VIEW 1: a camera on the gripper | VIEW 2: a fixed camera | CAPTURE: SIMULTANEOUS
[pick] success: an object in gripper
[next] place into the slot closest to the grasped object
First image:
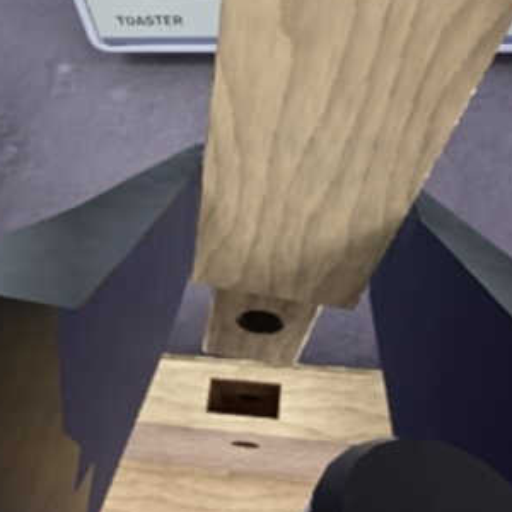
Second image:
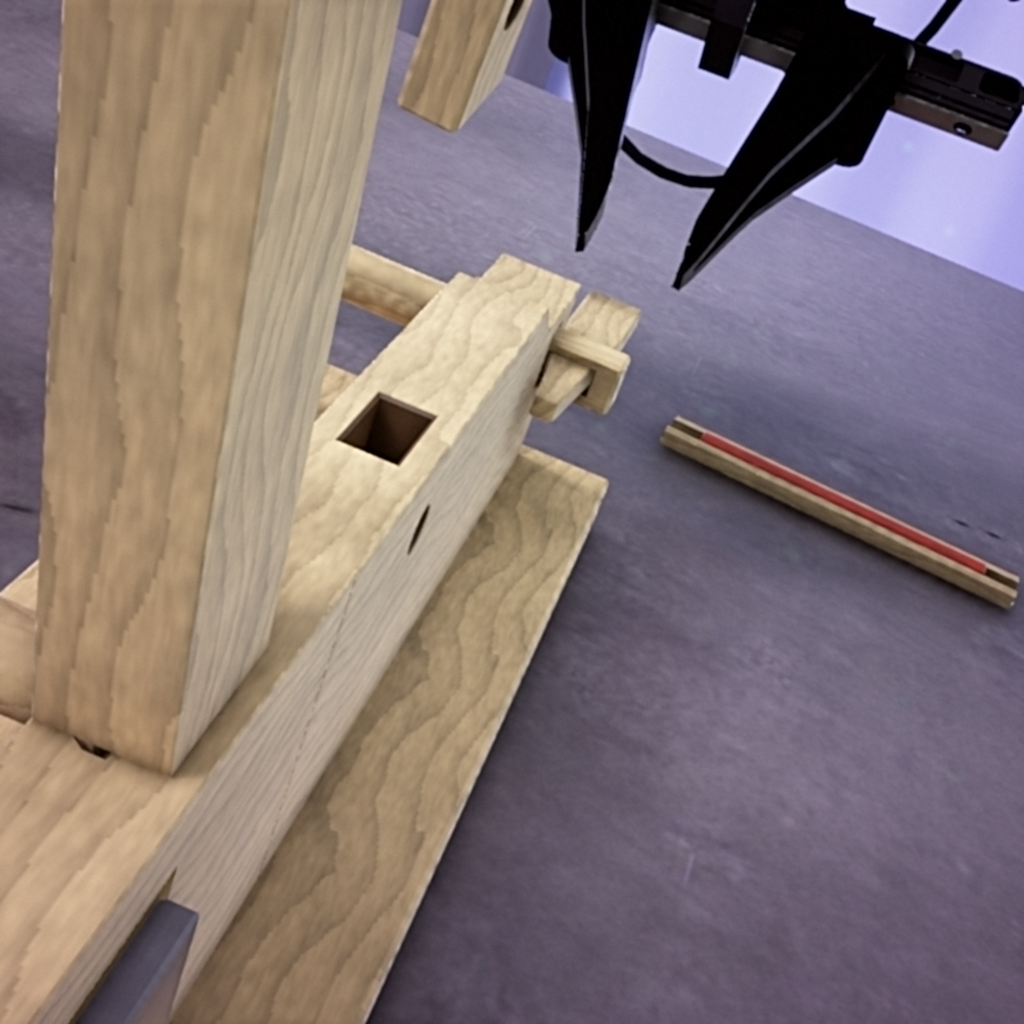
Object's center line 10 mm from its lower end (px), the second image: [469, 38]
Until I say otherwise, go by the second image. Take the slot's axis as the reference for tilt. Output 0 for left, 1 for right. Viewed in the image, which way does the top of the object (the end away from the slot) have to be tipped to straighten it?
0
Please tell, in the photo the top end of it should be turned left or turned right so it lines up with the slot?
left
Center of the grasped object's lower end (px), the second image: [449, 95]
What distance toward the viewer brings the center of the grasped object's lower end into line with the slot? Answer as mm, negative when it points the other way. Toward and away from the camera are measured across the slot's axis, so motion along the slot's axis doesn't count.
-7.0
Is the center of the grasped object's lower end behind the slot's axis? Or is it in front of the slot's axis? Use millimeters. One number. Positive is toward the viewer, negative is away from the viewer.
7.0
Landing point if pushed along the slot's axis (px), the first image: [267, 416]
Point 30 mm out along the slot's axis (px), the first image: [233, 365]
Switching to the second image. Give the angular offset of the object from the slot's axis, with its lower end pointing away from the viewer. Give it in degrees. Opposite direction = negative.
13
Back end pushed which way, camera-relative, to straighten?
Away from the camera.
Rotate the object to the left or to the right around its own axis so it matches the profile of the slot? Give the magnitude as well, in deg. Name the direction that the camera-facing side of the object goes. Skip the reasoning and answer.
0 deg
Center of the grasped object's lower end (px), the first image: [250, 342]
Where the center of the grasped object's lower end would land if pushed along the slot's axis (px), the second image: [346, 432]
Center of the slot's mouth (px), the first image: [243, 397]
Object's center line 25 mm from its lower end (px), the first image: [266, 287]
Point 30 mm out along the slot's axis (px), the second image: [437, 274]
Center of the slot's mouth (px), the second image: [388, 427]
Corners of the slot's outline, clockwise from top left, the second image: [380, 392], [436, 415], [398, 464], [337, 439]
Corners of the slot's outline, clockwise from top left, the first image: [211, 378], [280, 383], [277, 418], [206, 411]
